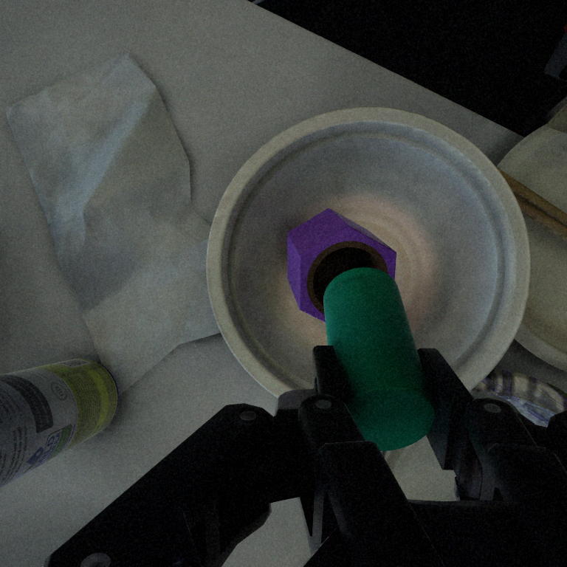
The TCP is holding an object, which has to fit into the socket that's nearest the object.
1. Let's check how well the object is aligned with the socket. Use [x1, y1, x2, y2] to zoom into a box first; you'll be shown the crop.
[230, 210, 500, 480]
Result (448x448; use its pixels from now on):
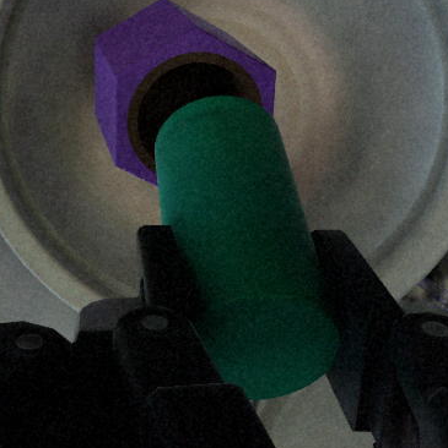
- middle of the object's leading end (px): [217, 145]
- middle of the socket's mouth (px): [195, 119]
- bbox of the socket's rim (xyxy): [137, 62, 252, 173]
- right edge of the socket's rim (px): [252, 117]
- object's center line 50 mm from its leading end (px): [250, 311]
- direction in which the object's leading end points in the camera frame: [0.00, -0.60, 0.80]
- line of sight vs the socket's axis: 23°
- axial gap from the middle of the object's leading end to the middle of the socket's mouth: 2.01 cm
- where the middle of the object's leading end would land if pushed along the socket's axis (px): [196, 119]
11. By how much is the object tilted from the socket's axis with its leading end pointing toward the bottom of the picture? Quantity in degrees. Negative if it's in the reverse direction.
-18
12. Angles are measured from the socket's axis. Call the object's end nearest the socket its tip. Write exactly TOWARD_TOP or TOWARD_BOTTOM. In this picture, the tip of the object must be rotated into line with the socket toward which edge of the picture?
TOWARD_BOTTOM
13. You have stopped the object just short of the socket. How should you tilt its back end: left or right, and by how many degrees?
Right, 6°
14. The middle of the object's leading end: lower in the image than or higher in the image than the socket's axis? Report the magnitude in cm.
0.00 cm
